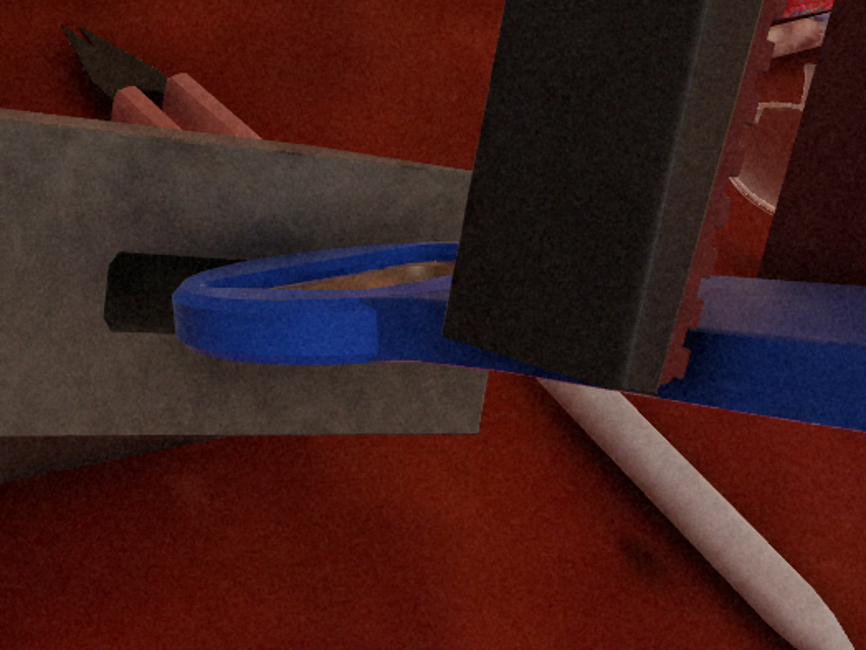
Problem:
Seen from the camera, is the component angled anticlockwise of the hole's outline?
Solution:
Yes
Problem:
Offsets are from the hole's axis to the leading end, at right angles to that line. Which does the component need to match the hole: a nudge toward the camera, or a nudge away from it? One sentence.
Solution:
It needs a nudge away from the camera.
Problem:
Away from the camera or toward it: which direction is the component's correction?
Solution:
Away from the camera.
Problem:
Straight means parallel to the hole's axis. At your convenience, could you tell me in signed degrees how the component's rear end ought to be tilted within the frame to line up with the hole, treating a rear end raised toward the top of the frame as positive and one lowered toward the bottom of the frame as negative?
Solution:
-6°
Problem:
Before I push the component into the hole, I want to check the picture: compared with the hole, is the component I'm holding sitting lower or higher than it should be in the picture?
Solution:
higher
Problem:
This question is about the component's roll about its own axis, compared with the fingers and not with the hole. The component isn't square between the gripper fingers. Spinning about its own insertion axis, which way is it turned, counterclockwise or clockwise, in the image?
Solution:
counterclockwise
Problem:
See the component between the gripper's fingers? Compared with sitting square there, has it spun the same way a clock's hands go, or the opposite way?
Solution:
It has spun the opposite way to a clock's hands, by 17°.
